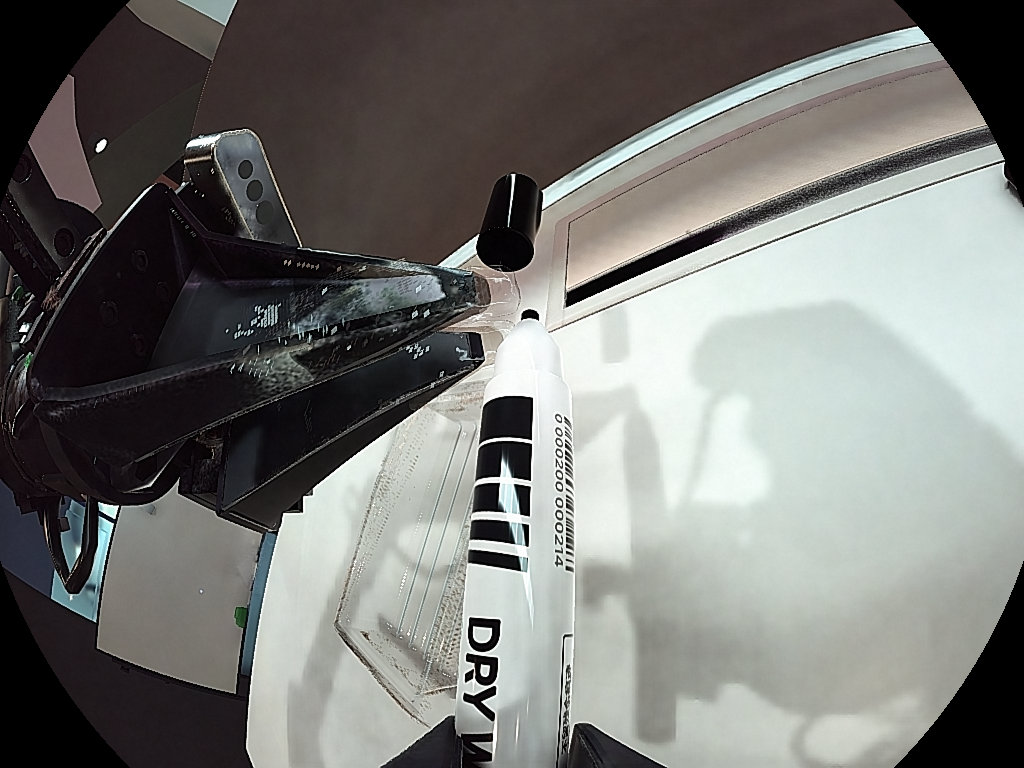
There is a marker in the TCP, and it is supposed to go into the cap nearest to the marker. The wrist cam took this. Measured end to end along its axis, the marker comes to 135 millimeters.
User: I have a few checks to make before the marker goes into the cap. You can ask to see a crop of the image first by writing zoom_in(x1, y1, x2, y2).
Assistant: zoom_in(390, 150, 640, 400)
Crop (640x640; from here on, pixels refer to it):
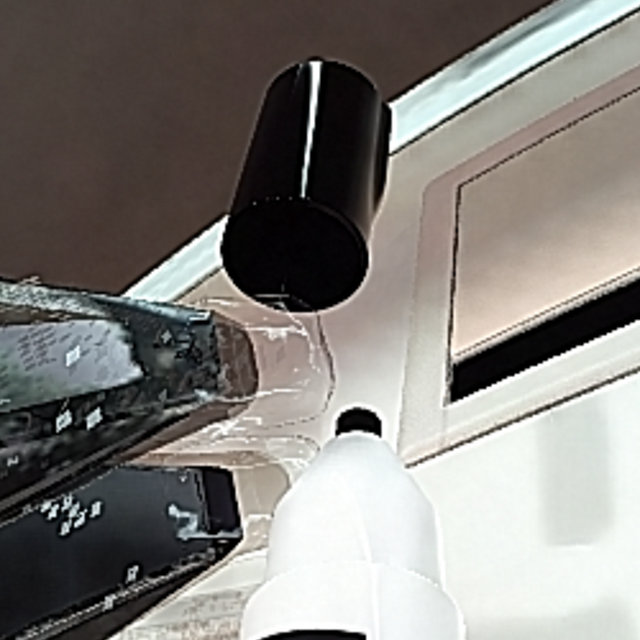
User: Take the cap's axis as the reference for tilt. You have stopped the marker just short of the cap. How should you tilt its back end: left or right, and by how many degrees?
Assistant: Left, 3°
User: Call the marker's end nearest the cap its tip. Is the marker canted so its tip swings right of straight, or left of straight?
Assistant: Left
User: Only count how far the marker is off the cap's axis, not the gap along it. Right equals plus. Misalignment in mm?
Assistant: 8 mm
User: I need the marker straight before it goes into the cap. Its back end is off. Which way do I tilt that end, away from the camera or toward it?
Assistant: Away from the camera.
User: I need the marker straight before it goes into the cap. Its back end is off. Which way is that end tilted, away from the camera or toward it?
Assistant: Toward the camera.
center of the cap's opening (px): (293, 258)
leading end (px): (359, 409)
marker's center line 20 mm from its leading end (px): (353, 594)
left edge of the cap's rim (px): (226, 249)
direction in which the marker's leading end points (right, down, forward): [0.05, -0.80, 0.60]
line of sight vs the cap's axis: 39°
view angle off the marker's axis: 42°
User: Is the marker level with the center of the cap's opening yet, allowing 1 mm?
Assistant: no
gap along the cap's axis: 2.0 cm
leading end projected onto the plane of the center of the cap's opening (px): (373, 265)
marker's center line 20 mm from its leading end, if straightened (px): (338, 606)
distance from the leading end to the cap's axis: 0.8 cm
